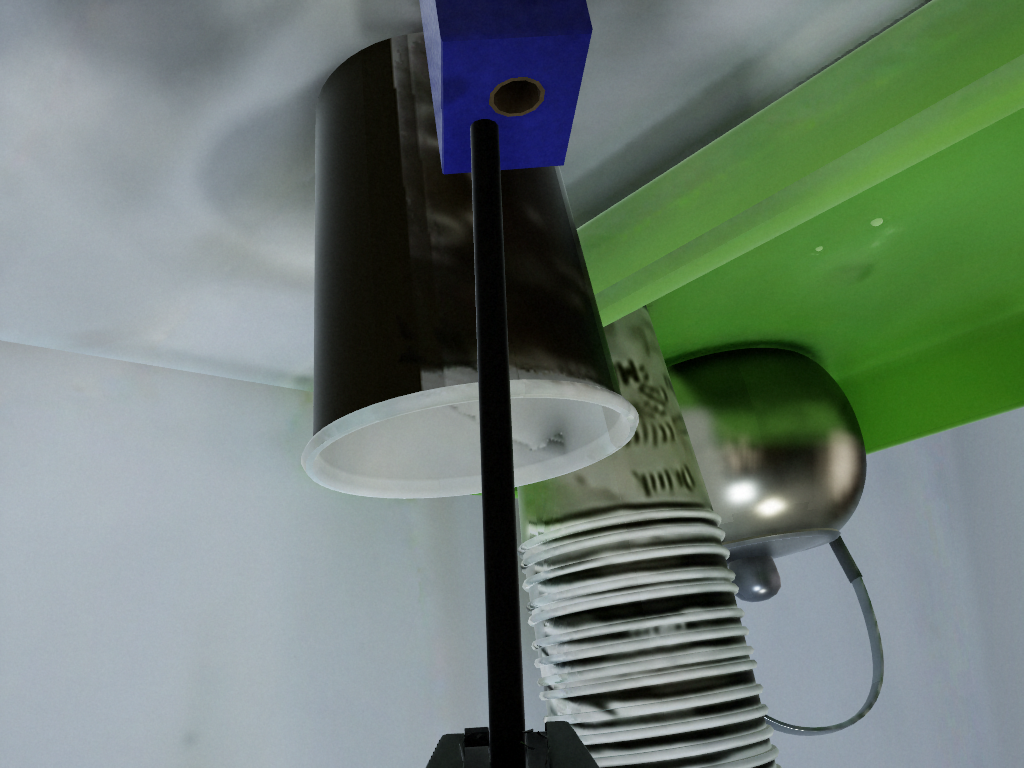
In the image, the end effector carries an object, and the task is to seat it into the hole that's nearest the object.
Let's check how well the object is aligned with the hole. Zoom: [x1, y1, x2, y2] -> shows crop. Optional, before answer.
[250, 0, 610, 360]
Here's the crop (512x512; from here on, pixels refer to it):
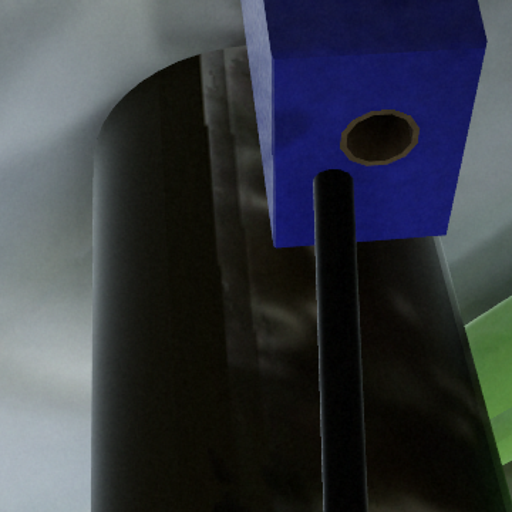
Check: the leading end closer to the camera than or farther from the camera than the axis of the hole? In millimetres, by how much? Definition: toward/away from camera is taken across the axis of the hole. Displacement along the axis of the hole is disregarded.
7 mm closer
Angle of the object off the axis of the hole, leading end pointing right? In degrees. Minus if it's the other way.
+6
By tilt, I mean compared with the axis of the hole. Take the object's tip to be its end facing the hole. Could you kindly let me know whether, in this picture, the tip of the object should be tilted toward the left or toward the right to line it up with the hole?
The tip should be tilted toward the left.
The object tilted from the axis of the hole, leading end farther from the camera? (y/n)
No
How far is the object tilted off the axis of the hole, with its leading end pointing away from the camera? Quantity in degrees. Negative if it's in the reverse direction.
-2
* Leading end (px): (333, 181)
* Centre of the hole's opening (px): (379, 138)
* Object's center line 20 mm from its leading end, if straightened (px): (359, 346)
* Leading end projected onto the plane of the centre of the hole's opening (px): (320, 102)
